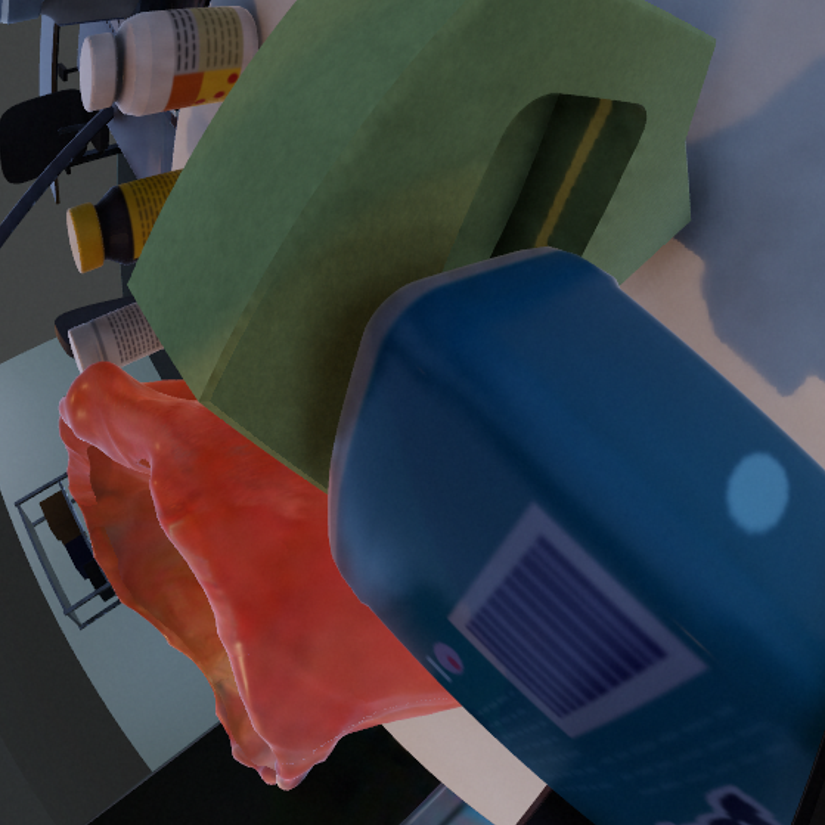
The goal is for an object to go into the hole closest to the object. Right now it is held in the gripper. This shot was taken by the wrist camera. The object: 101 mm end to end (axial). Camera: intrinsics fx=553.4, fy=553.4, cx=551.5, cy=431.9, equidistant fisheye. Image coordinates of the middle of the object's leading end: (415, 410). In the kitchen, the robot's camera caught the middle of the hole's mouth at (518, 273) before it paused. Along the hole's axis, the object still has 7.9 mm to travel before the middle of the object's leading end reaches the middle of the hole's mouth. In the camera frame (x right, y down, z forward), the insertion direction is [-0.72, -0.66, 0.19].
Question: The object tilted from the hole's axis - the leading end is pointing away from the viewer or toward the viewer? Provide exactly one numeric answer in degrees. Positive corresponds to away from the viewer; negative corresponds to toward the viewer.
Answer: 1

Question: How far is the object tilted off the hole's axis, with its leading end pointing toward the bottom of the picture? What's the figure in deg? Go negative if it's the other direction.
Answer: -1

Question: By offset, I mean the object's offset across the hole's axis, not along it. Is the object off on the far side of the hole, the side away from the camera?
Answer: No

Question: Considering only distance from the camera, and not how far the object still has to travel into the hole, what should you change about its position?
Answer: Move it farther from the camera
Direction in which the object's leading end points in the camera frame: [-0.71, -0.67, 0.20]
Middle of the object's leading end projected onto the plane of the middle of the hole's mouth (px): (381, 375)
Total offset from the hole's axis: 29.0 mm
